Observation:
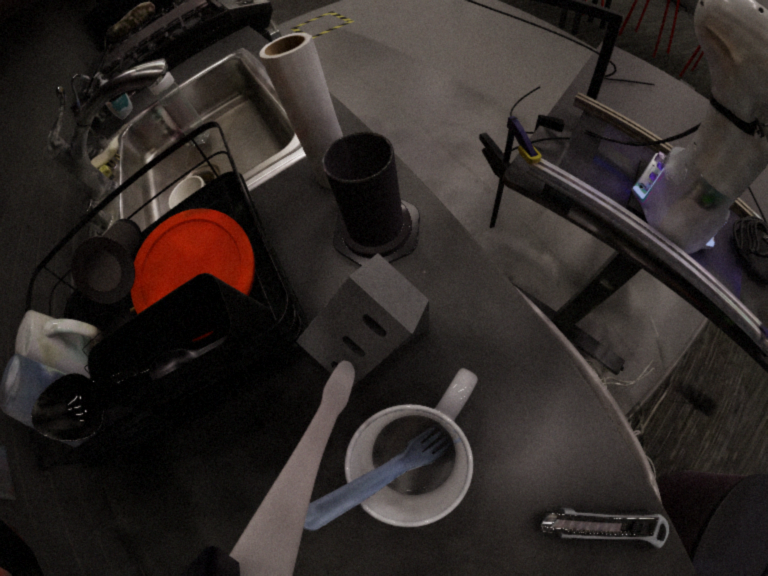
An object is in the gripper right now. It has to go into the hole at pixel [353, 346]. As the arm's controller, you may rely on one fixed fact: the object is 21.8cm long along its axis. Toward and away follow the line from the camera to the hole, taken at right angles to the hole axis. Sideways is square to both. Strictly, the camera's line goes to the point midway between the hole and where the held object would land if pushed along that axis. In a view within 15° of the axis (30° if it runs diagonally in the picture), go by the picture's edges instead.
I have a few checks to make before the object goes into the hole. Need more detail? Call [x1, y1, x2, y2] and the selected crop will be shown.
[310, 310, 410, 410]
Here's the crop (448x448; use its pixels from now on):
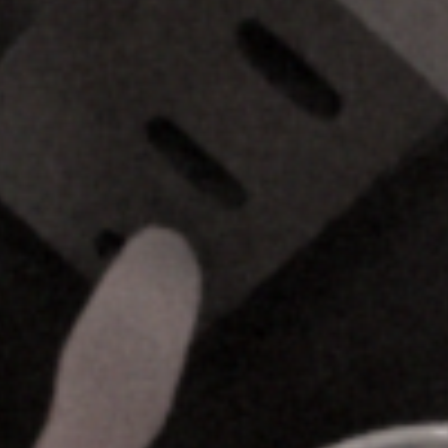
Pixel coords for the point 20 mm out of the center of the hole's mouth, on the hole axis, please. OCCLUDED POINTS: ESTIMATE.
(143, 230)
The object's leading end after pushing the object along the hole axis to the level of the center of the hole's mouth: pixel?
(196, 213)
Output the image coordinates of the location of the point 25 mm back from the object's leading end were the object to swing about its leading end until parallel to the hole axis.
(111, 330)
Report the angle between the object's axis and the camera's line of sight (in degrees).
18
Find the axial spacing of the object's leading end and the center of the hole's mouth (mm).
8.1
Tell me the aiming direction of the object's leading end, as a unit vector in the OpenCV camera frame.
[0.02, -0.06, 1.00]
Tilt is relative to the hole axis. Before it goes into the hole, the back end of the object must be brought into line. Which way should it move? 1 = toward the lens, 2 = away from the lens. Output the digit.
2
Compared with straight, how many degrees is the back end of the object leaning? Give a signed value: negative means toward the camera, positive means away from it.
-23°
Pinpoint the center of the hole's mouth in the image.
(194, 164)
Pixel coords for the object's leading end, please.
(177, 239)
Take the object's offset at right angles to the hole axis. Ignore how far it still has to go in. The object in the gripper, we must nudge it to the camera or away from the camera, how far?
To the camera, 7.7 mm.
